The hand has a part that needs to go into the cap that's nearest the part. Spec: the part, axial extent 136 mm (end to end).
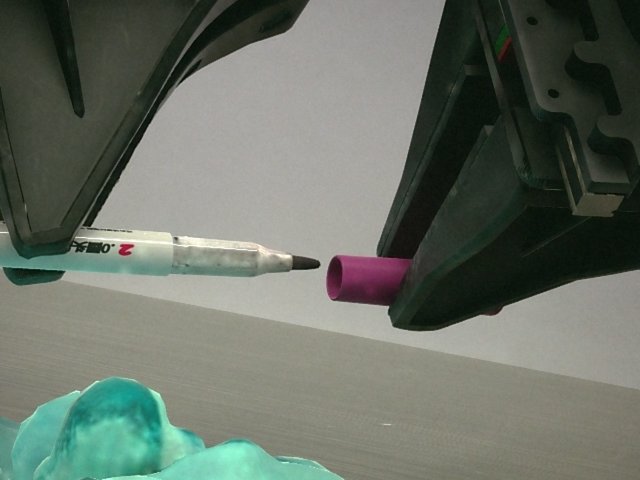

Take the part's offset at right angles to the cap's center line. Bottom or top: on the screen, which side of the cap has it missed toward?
top
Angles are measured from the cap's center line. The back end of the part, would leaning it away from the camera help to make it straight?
No
